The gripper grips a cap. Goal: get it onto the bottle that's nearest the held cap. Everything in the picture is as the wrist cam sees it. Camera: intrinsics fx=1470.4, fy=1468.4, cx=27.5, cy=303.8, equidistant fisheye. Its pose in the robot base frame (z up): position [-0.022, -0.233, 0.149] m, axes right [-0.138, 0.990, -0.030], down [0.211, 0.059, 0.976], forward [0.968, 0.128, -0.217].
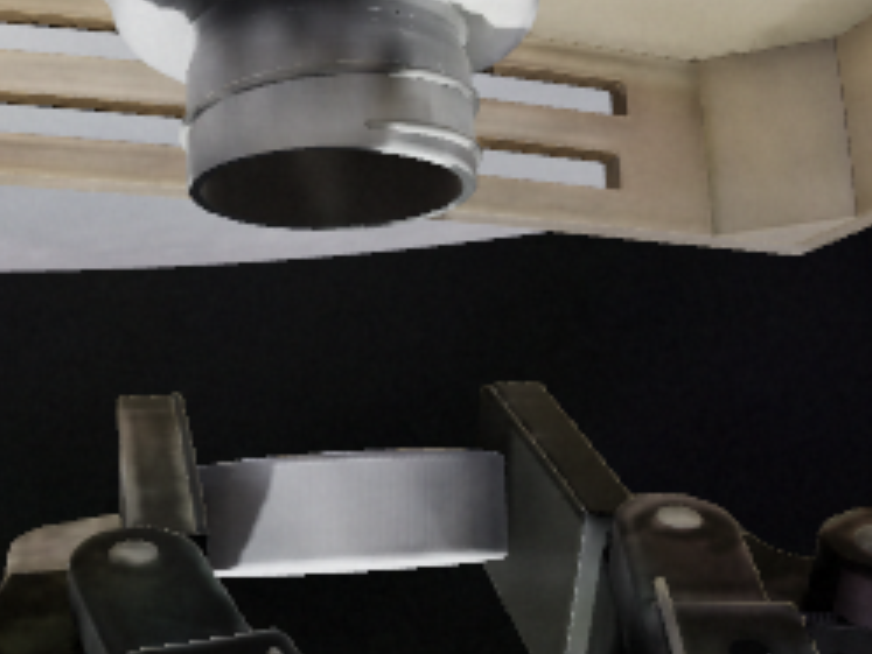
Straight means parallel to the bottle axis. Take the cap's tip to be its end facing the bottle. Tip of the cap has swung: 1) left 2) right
1
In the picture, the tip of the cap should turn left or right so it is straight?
right
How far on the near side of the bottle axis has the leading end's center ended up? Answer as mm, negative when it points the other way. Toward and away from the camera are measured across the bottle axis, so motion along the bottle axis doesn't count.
-2
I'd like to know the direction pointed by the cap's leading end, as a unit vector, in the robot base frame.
[0.00, -0.06, -1.00]
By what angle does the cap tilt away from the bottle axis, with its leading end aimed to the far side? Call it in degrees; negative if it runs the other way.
-1
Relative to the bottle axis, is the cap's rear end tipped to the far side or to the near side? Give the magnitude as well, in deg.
Far side, 1 degree
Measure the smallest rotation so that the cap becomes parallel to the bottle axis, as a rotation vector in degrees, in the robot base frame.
[3, 0, 0]
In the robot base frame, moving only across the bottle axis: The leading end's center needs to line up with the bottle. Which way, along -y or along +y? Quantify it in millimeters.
-y, 1 mm
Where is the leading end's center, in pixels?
[335, 469]
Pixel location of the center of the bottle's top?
[332, 192]
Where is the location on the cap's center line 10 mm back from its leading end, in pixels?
[339, 556]
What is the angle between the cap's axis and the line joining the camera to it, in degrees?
85 degrees
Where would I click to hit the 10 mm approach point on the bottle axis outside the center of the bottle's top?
[334, 273]
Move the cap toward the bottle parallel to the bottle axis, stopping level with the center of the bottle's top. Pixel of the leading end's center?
[331, 197]
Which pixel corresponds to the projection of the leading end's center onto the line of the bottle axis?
[336, 467]
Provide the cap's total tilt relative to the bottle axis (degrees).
3 degrees
